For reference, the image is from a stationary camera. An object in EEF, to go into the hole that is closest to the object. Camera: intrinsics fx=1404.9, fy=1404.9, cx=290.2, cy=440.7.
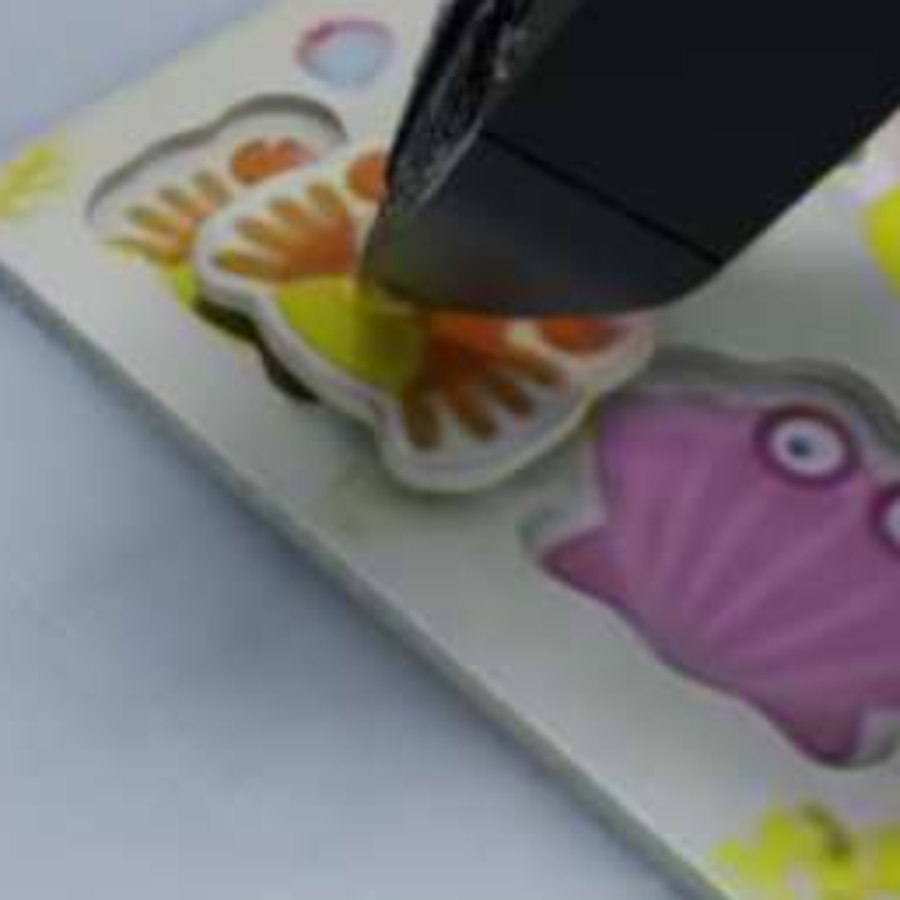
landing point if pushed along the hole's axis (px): (416, 315)
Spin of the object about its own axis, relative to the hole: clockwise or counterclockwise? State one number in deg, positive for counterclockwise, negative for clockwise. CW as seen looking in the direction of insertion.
-2.5
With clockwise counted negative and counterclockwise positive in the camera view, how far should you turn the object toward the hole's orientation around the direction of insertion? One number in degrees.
+2.5°
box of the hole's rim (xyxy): [85, 93, 518, 400]
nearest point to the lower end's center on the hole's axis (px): (300, 216)
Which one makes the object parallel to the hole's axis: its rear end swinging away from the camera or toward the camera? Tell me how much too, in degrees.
0.0°
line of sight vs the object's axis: 44.1°
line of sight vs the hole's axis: 46.9°
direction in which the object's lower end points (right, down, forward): [0.03, 0.62, 0.78]
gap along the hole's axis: 2.7 mm
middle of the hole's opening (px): (300, 230)
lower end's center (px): (416, 301)
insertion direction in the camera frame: [0.03, 0.62, 0.78]
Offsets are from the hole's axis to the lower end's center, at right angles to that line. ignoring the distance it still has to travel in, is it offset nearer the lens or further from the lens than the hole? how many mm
nearer the lens, 16.7 mm
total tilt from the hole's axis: 0.1°
